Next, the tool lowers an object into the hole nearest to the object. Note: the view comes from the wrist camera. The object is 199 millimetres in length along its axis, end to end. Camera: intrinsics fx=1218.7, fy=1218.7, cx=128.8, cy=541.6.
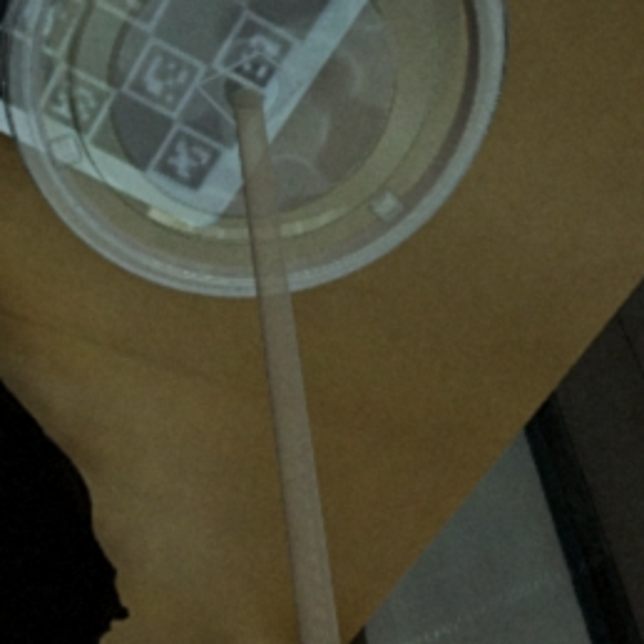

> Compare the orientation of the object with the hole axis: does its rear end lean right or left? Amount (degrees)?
0 degrees
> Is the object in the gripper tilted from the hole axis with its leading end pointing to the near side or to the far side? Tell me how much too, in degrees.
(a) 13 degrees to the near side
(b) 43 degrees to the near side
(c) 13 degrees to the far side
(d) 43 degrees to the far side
a
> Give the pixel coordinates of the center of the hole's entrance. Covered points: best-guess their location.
(246, 96)
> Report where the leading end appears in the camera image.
(247, 99)
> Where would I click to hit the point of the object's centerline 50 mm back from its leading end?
(271, 283)
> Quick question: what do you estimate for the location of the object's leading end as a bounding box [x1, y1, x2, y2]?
[232, 86, 262, 111]
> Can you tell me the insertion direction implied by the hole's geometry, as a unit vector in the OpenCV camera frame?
[0.01, -0.72, 0.69]
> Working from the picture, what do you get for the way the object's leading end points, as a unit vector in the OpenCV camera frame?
[-0.04, -0.85, 0.52]
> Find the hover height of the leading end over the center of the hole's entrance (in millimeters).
1 mm
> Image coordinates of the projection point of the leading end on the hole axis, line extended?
(246, 99)
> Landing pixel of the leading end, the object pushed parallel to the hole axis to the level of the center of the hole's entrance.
(246, 95)
